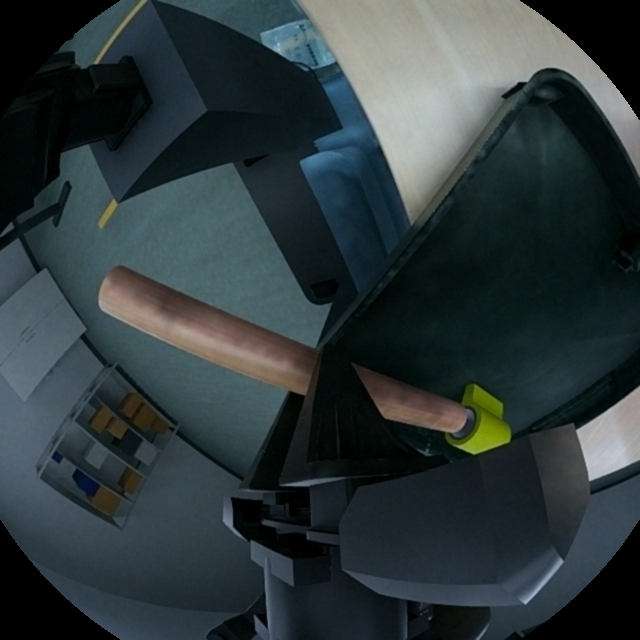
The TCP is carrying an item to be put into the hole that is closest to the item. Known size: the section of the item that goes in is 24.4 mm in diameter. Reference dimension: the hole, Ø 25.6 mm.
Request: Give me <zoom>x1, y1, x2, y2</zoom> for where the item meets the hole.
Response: <zoom>380, 340, 530, 490</zoom>
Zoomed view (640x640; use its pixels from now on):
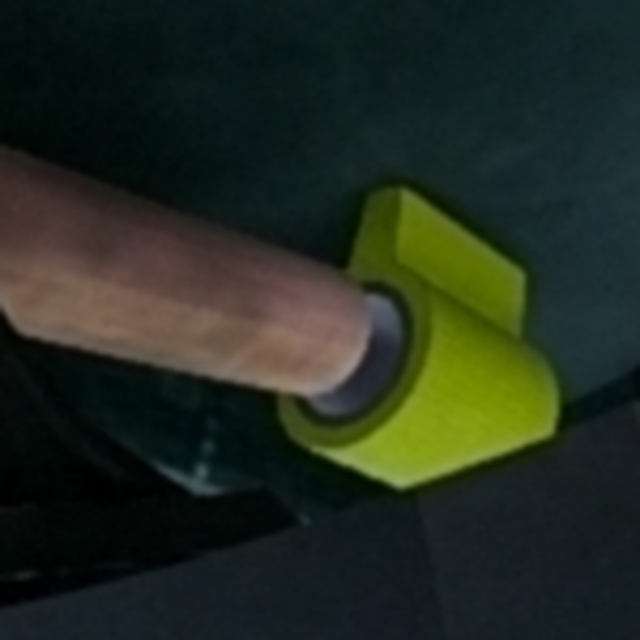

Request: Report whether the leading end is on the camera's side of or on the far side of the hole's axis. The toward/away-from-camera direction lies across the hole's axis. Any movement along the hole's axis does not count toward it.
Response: camera's side

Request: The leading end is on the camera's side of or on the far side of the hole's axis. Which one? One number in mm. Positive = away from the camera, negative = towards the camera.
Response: -8.3

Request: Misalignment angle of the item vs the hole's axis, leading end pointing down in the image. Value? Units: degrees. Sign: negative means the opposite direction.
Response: -7

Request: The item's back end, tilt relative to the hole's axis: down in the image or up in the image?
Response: down

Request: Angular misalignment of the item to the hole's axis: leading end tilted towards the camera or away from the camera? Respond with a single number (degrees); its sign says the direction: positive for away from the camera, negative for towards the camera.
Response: +9

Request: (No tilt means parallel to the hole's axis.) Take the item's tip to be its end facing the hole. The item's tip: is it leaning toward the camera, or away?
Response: away

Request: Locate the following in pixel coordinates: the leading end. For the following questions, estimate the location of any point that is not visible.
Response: (322, 332)

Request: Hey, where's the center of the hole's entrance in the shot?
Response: (350, 353)

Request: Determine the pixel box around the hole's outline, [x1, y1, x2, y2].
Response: [302, 294, 401, 414]

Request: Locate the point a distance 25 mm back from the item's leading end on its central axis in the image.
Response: (241, 309)

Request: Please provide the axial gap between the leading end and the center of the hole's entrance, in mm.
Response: 18.7

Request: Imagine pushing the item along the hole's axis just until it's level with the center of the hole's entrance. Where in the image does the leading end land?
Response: (378, 362)

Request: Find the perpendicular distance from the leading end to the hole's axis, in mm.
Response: 8.3
